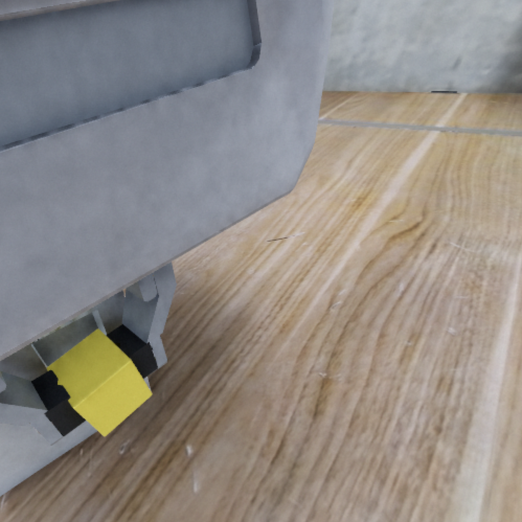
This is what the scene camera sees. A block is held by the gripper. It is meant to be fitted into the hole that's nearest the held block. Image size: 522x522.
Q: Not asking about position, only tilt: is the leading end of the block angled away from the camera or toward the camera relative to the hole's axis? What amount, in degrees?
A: 4° away
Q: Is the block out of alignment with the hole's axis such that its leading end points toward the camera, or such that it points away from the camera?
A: away
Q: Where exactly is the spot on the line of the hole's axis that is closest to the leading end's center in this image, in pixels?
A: [86, 362]
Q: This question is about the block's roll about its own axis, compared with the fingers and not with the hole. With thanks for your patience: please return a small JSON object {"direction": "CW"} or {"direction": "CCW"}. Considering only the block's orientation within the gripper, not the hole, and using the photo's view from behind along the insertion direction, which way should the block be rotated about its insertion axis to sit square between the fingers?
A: {"direction": "CW"}
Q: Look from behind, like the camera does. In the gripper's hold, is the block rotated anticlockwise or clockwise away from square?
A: It's rotated anticlockwise by 7 degrees.
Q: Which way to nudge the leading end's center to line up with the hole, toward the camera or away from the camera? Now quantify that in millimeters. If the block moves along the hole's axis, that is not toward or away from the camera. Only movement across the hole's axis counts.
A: 1.8 mm toward
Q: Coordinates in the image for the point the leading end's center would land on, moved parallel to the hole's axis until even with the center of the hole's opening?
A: [78, 352]
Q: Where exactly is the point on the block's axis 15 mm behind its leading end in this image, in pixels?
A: [104, 385]
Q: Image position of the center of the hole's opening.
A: [77, 349]
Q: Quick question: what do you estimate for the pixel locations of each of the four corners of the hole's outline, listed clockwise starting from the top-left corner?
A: [30, 344], [97, 309], [114, 353], [58, 386]
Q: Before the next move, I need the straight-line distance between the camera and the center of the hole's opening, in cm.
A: 13.5 cm
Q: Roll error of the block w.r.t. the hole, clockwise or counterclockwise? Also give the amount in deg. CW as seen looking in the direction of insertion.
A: 9° counterclockwise
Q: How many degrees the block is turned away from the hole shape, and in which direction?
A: 9° counterclockwise
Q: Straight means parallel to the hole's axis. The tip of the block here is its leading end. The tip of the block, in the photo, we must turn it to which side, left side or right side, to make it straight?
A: right
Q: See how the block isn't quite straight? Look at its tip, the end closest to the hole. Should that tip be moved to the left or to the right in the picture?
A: Right
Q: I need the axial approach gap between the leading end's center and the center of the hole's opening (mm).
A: 8.9
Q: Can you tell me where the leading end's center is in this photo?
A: [87, 365]
